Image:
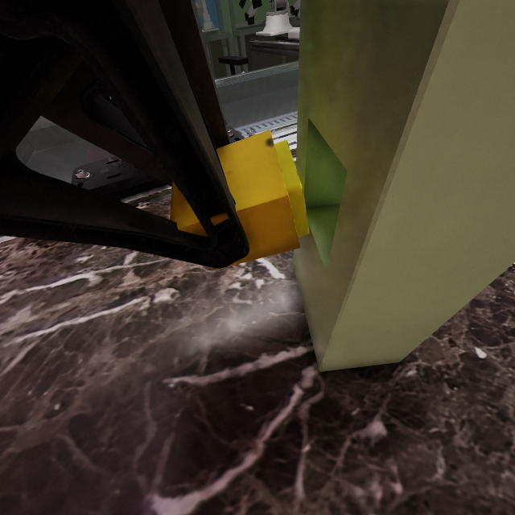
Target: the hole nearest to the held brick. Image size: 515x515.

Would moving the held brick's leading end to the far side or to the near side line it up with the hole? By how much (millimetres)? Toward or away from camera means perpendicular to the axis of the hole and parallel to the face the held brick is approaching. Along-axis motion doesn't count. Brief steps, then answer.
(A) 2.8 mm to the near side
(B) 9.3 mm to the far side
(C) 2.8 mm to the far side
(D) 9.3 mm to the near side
Leading end at (298, 189), hole at (317, 196)
Gap along the axis ≈ 4.3 mm
Pushed straight in, it lands at (310, 187)
Its miss has a component of 6.8 px to the far side
Scale that way ≈ 0.73 px/mm
Offset = 6.8 / 0.73 = 9.3 mm
=> D

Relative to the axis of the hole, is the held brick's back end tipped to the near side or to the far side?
Far side

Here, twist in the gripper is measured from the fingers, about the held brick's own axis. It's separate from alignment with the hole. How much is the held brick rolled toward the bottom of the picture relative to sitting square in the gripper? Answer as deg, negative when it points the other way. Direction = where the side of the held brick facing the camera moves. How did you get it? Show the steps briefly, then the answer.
Across its leading end, its midline runs from (291, 164) to (307, 217)
Square in the fingers, that would run from (292, 171) to (306, 211)
So it's rolled about 13° toward the bottom of the picture
=> 13

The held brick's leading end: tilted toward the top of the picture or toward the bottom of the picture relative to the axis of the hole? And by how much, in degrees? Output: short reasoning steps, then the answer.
Leading end at (298, 189)
30 mm back along its center line: (224, 211)
If it were straight, that would be at (219, 199)
The difference has a component of 12.6 px toward the bottom of the picture
At about 2.67 px/mm, that's 12.6 / 2.67 = 4.7 mm
Its back end leans asin(4.7 / 30) = 9° that way, so its leading end points toward the top of the picture
=> 9° up

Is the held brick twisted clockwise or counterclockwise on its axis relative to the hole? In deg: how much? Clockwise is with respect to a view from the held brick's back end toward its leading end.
14° clockwise

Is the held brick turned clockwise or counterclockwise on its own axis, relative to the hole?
Clockwise
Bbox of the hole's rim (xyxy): [303, 117, 347, 272]
